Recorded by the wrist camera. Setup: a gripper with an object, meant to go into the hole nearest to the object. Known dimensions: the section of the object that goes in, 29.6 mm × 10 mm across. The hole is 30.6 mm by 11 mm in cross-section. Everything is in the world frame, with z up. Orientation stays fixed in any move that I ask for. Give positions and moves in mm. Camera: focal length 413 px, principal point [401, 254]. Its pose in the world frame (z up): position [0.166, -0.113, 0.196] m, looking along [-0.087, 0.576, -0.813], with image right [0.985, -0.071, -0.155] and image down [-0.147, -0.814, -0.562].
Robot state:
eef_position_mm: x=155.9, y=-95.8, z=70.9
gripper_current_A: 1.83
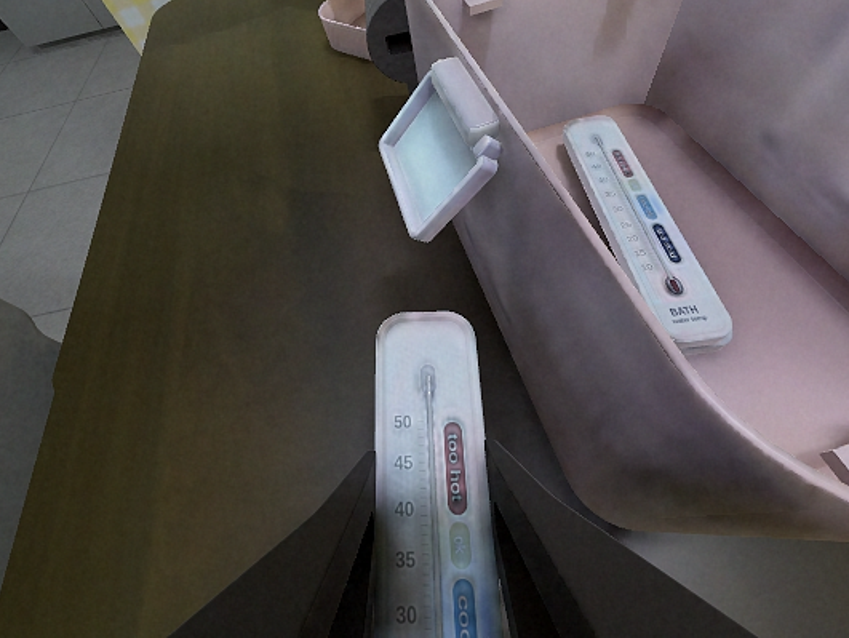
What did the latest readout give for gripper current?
1.83 A
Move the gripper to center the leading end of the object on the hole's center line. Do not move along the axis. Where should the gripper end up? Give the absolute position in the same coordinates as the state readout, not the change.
x=167.4, y=-95.8, z=70.3
